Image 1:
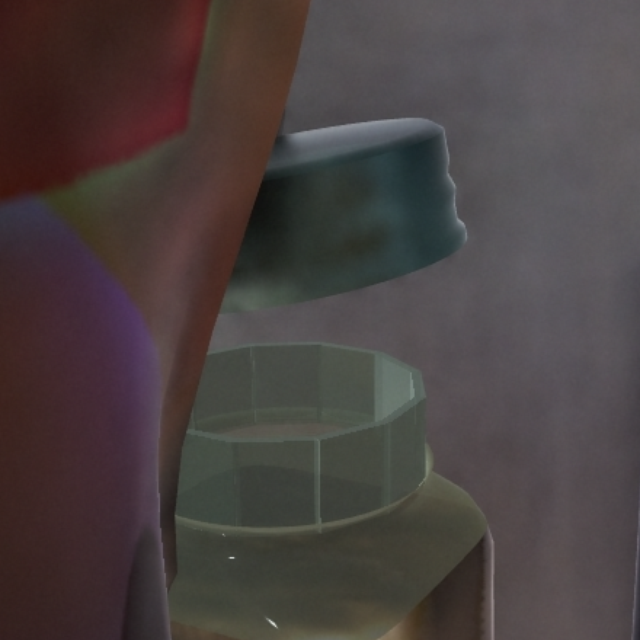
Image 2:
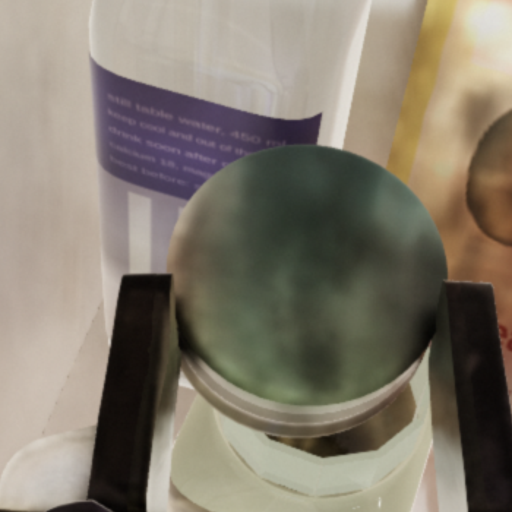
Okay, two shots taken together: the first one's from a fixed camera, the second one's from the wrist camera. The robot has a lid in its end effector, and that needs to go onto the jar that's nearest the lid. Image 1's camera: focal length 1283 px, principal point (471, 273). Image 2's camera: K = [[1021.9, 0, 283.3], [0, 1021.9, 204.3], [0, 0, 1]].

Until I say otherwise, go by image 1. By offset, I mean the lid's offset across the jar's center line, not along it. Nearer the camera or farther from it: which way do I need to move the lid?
Nearer the camera.
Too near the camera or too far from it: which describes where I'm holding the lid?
Too far from it.
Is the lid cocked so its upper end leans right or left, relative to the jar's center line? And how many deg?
left, 10.6°
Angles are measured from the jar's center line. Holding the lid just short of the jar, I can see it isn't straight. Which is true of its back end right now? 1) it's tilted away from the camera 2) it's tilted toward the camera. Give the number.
1
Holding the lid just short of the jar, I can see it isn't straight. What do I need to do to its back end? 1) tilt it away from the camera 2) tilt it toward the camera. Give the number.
2
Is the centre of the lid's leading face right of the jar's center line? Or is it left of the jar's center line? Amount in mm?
right, 3.4 mm
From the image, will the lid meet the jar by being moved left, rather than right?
Yes
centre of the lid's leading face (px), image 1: (304, 267)
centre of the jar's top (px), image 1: (281, 386)
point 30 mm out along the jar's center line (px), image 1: (276, 165)
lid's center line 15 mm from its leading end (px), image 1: (281, 159)
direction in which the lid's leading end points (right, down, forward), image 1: [0.17, 0.96, 0.22]
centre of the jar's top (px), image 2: (327, 362)
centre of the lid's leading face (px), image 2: (298, 304)
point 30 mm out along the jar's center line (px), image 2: (349, 263)
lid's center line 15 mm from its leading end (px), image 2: (306, 267)
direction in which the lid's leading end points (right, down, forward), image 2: [-0.06, 0.47, 0.88]
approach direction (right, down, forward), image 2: [-0.08, 0.63, 0.77]
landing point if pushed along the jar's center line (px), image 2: (290, 351)
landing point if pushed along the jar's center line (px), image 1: (306, 371)
